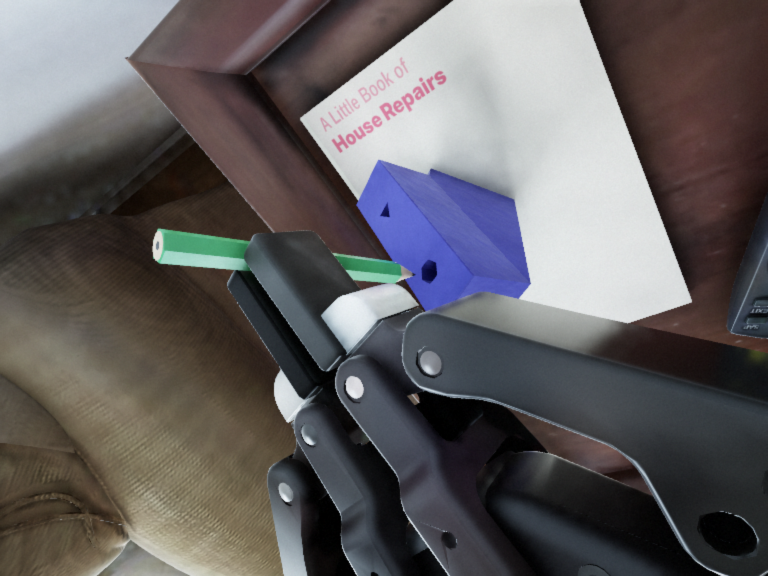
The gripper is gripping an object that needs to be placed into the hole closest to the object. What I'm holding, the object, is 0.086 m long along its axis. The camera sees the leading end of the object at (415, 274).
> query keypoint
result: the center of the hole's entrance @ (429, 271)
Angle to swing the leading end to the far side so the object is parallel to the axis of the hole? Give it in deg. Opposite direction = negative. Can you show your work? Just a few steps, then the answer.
If it were straight, the object would be seen about 50° from end-on
It's seen about 40° from end-on
Its back end leans 50 - 40 = 10° to the near side, so its leading end points to the far side
So: -10
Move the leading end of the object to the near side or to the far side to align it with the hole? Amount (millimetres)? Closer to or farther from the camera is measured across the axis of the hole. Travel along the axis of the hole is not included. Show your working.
Leading end at (415, 274), hole at (429, 271)
Gap along the axis ≈ 1.4 mm
Pushed straight in, it lands at (418, 275)
Its miss has a component of 10.4 px to the far side
Scale that way ≈ 1.83 px/mm
Offset = 10.4 / 1.83 = 5.7 mm
So: Near side, 5.7 mm
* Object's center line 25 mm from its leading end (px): (364, 269)
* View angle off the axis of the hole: 49°
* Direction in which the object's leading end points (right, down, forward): [0.70, 0.05, 0.71]
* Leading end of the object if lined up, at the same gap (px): (426, 271)
